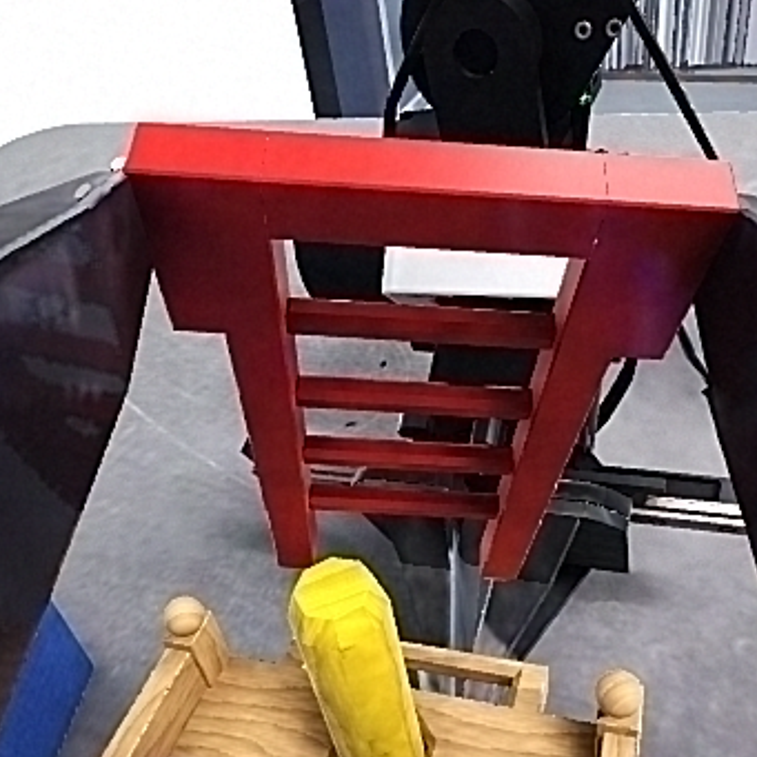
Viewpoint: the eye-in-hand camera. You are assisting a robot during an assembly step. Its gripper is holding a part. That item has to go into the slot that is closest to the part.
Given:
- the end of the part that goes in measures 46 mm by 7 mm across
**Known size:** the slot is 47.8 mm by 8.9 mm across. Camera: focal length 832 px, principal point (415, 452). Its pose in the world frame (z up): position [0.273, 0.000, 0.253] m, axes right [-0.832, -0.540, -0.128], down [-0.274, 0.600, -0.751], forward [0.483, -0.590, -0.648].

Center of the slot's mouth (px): (409, 668)
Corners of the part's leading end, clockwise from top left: (289, 549), (506, 560), (506, 582), (287, 571)
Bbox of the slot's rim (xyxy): [308, 635, 517, 704]
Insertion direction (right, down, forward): [0.13, 0.75, 0.65]
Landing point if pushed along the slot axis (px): (421, 676)
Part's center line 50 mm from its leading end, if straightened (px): (354, 360)
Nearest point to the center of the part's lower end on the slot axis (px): (384, 557)
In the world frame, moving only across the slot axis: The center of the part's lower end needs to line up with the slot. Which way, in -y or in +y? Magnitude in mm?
-y, 0.6 mm
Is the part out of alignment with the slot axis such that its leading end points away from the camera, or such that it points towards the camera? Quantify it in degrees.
Away, 21.2 degrees
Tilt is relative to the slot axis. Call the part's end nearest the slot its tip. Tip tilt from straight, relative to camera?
21.2° away from the camera.
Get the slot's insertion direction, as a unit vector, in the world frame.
[0.00, 0.00, -1.00]
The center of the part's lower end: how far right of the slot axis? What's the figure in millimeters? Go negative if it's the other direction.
2.2
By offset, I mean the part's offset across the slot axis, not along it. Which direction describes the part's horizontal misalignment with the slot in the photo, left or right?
Right
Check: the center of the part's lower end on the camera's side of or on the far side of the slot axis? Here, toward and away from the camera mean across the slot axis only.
Camera's side
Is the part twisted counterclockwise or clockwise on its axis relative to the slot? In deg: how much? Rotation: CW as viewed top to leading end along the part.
Counterclockwise, 13.9 degrees
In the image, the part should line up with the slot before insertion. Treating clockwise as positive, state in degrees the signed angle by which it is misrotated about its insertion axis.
-13.9°
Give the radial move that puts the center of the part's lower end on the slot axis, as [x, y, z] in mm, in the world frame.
[3.7, -0.6, 0.0]
